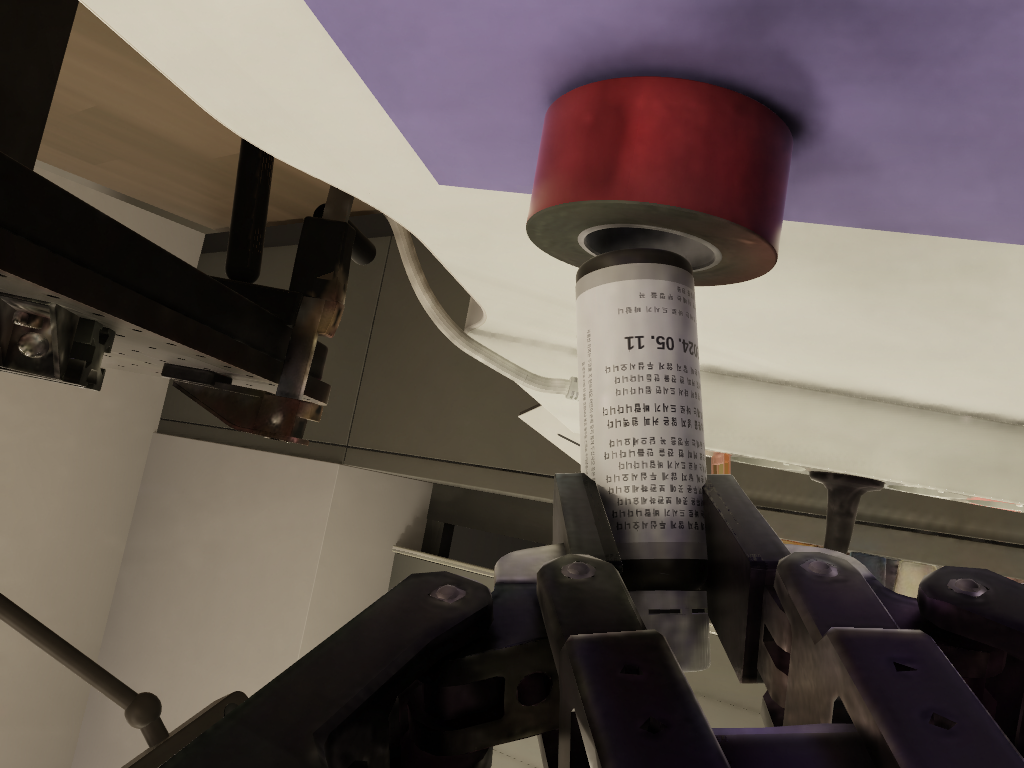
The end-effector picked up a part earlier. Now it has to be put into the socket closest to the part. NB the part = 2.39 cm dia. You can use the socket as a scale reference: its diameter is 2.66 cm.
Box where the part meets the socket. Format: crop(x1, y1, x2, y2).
crop(270, 120, 850, 700)
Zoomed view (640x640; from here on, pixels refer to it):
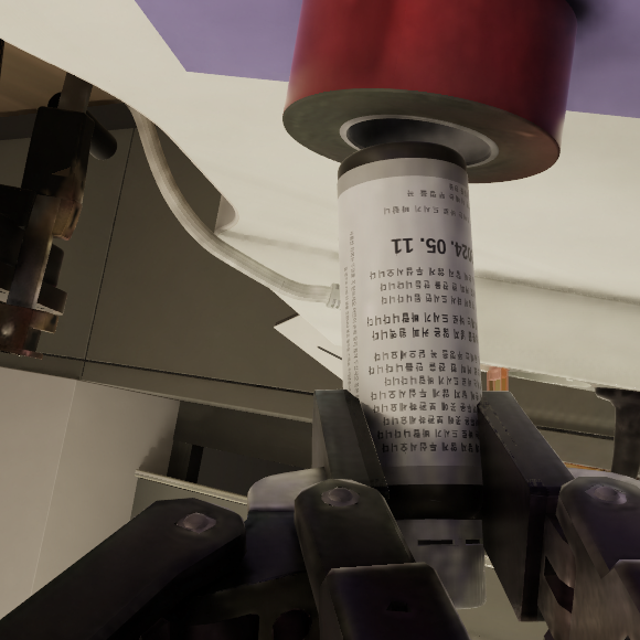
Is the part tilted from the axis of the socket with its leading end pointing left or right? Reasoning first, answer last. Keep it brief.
Leading end at [400, 162]
50 mm back along its center line: [413, 434]
If it were straight, that would be at [355, 431]
The difference has a component of 56.9 px right
At about 5.75 px/mm, that's 56.9 / 5.75 = 9.9 mm
Its rear end leans asin(9.9 / 50) = 11° that way, so its leading end points left
Answer: left
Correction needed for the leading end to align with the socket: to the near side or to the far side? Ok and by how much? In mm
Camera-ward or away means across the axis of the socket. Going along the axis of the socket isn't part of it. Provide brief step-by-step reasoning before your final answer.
Leading end at [400, 162], socket at [417, 143]
Gap along the axis ≈ 4.8 mm
Pushed straight in, it lands at [405, 138]
Its miss has a component of 3.6 px to the near side
Scale that way ≈ 1.66 px/mm
Offset = 3.6 / 1.66 = 2.2 mm
Answer: 2.2 mm to the far side
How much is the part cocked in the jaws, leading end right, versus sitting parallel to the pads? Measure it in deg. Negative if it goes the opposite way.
0
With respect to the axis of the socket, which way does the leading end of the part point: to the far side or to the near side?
far side
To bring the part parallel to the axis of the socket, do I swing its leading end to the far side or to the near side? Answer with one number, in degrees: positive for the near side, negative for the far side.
5
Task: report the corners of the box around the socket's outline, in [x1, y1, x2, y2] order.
[347, 118, 489, 166]
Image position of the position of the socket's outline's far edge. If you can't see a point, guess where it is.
[413, 164]
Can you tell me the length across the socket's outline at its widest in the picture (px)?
143
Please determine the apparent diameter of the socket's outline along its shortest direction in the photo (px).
44
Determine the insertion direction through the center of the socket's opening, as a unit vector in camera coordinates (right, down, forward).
[0.18, -0.98, 0.13]
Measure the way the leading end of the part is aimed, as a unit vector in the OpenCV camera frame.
[-0.01, -0.97, 0.24]
